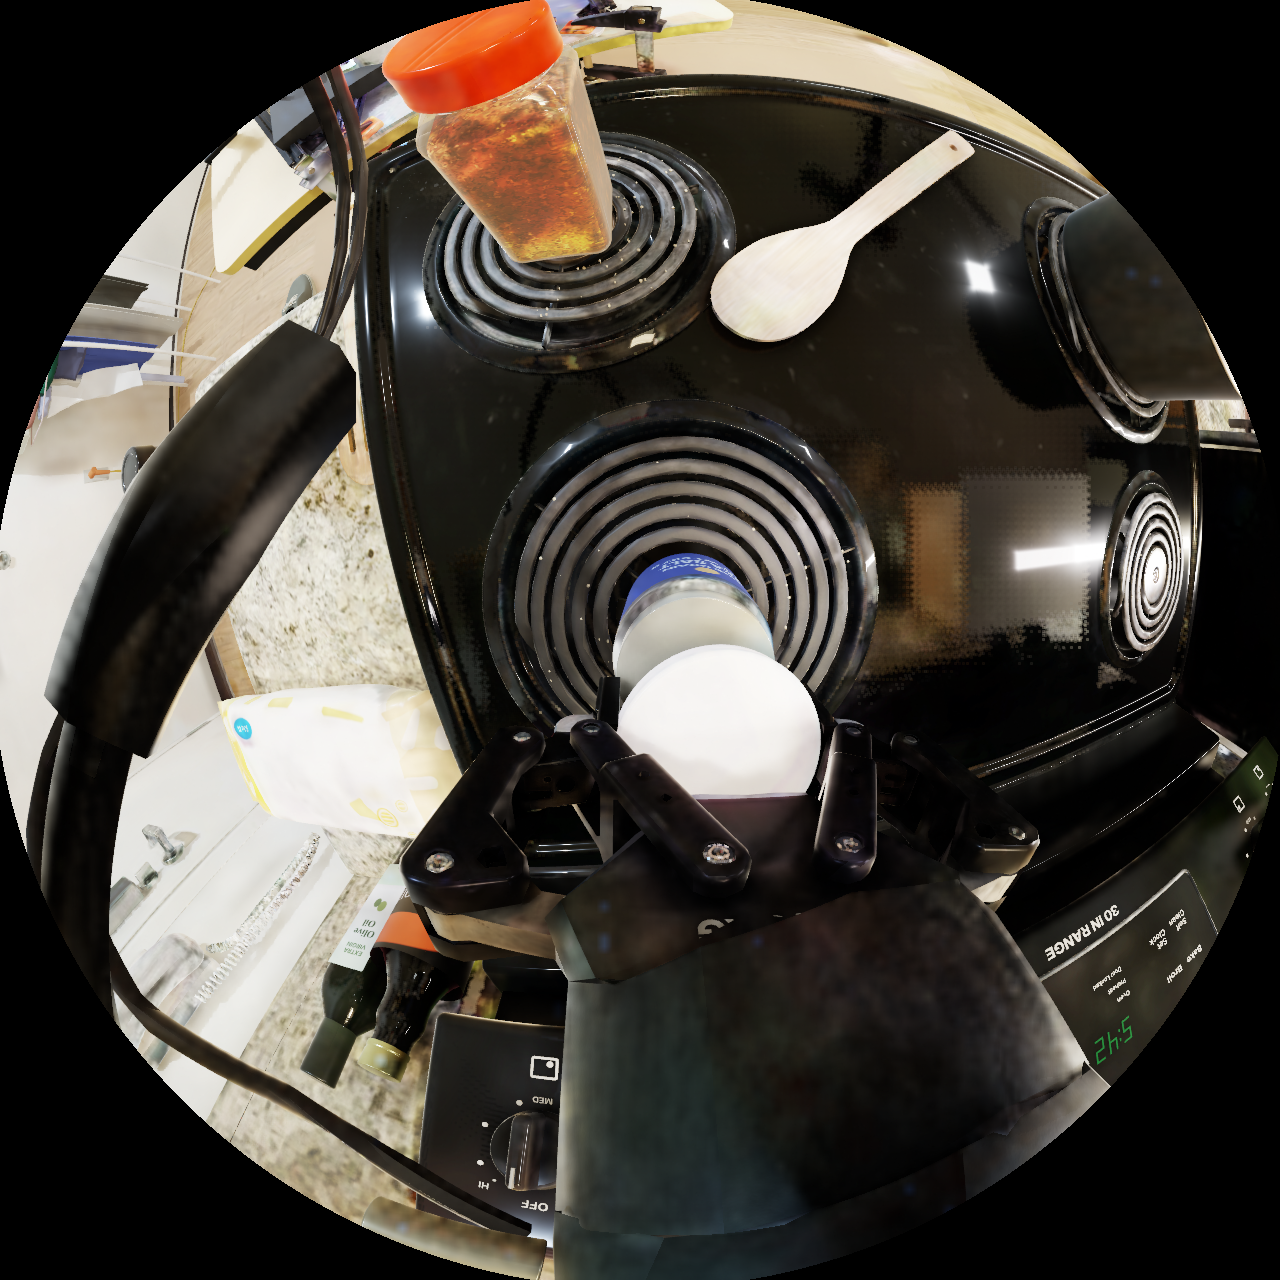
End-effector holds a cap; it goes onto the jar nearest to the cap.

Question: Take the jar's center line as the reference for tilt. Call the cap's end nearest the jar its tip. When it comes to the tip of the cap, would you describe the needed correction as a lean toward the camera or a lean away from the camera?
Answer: Toward
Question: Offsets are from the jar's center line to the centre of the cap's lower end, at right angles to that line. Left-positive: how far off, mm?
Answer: -1 mm
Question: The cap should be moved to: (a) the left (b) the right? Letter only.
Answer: a
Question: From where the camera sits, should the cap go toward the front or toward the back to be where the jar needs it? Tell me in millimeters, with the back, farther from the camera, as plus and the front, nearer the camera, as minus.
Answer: -14 mm
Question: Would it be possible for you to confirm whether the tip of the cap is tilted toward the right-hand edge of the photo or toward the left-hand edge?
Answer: It is tilted toward the left-hand edge.
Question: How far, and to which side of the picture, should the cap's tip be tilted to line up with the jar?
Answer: 7.6° to the right
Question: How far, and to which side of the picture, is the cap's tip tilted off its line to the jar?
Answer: 7.6° to the left
